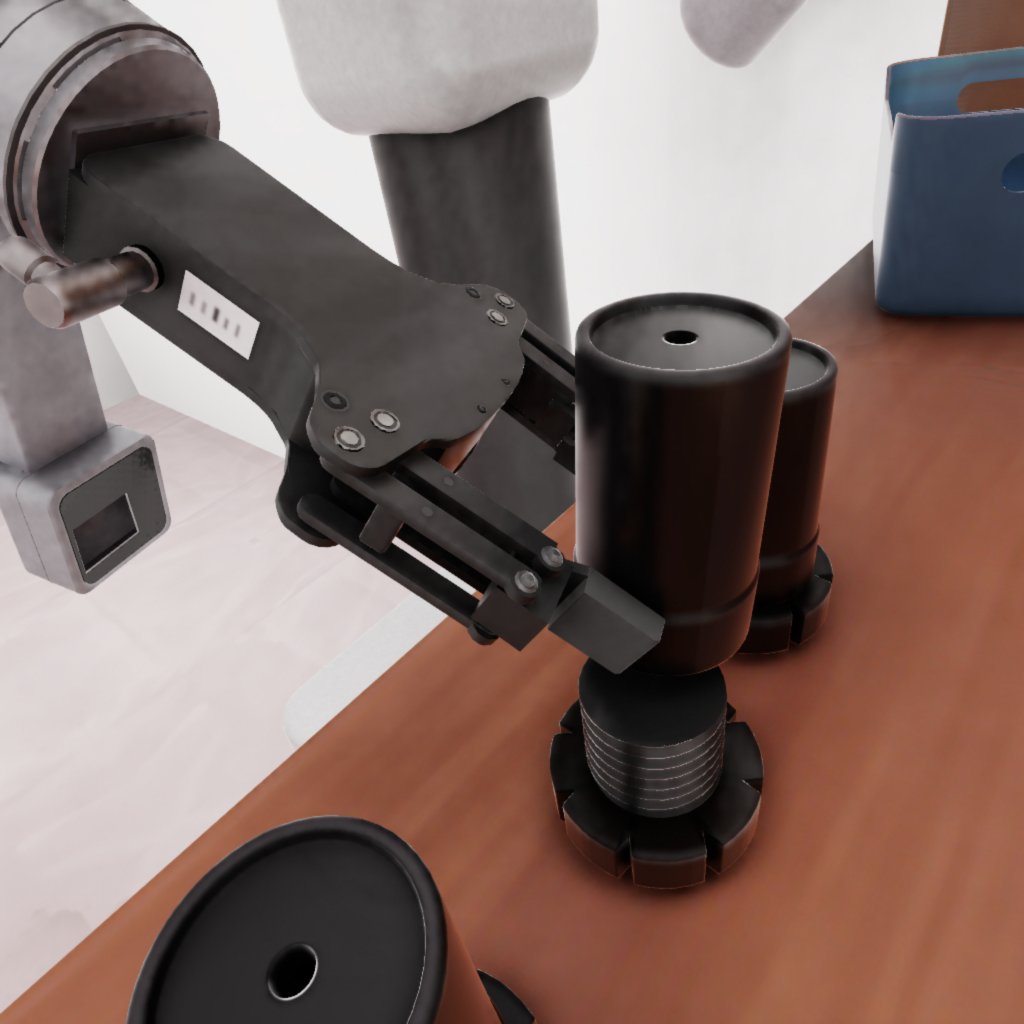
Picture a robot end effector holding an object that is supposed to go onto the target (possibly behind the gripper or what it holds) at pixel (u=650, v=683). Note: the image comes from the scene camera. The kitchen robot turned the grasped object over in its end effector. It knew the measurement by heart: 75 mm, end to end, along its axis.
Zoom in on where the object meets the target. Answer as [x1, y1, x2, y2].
[420, 210, 1000, 790]
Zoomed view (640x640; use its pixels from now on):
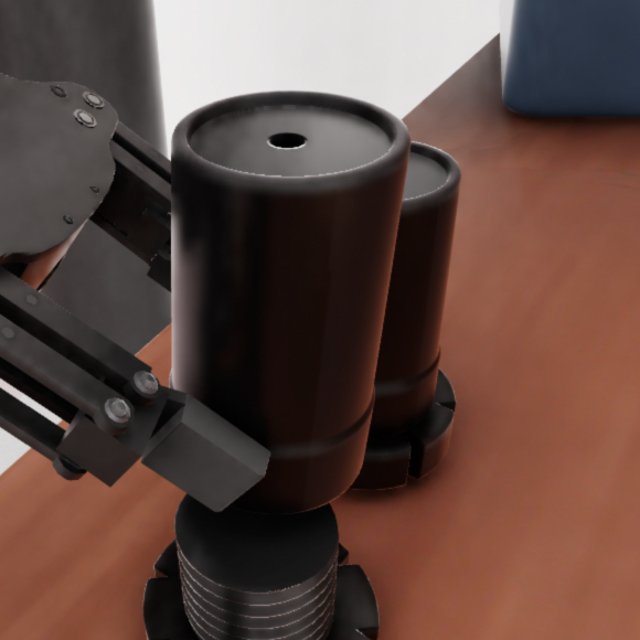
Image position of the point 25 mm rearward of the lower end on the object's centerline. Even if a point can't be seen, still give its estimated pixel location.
(271, 356)
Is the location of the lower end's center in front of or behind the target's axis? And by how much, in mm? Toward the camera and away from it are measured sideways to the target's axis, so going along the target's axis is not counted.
17 mm behind
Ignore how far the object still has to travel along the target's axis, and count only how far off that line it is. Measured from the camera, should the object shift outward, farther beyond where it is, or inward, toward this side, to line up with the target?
Inward
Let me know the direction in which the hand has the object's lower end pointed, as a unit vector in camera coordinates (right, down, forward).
[0.08, 0.79, 0.60]
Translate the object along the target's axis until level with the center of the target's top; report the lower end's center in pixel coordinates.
(265, 465)
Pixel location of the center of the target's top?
(254, 522)
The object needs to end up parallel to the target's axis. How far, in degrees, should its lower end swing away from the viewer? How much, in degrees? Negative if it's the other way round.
0
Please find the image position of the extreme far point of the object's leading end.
(263, 379)
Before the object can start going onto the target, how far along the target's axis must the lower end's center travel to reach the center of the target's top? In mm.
8 mm
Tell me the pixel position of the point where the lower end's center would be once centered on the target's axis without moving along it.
(253, 497)
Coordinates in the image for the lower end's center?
(265, 441)
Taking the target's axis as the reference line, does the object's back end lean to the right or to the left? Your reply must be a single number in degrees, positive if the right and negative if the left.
3
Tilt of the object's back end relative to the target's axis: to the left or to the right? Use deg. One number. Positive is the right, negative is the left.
3
